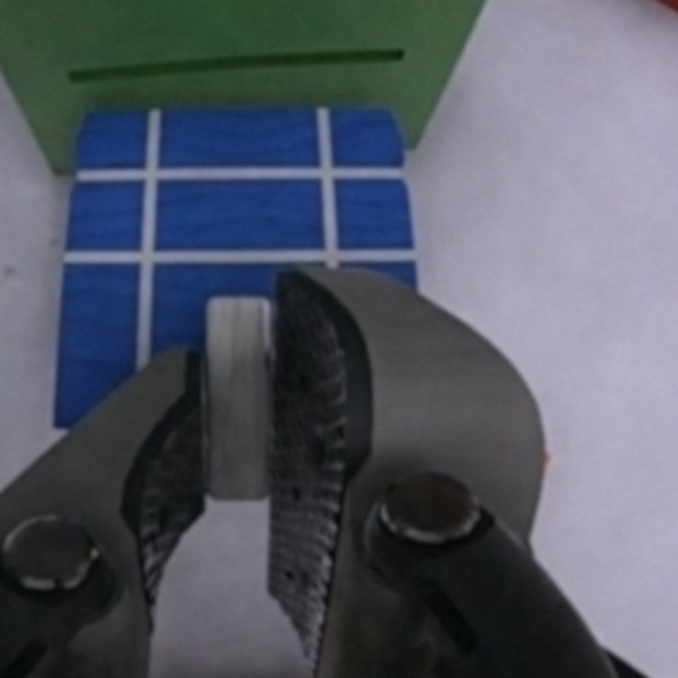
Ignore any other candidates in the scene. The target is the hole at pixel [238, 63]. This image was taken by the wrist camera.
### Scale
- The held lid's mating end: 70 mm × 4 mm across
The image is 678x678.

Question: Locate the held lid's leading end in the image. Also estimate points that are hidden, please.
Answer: (238, 112)
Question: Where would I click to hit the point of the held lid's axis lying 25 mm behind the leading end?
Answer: (239, 218)
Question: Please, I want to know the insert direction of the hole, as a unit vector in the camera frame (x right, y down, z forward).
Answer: [-0.08, -0.93, 0.36]
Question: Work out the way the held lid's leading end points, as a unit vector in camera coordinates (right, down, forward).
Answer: [0.01, -0.93, 0.36]
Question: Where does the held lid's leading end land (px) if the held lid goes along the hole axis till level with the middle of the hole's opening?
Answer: (236, 93)
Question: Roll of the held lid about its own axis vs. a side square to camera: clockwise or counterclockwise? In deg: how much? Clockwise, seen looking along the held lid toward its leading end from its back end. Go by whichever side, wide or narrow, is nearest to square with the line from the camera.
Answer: 0°
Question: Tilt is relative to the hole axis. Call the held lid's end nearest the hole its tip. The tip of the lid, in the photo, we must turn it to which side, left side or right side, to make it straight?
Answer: left
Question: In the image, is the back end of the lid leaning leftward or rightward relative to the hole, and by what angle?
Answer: Leftward, 5°
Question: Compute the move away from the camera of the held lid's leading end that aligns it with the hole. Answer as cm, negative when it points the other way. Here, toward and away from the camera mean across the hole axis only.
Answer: -1.14
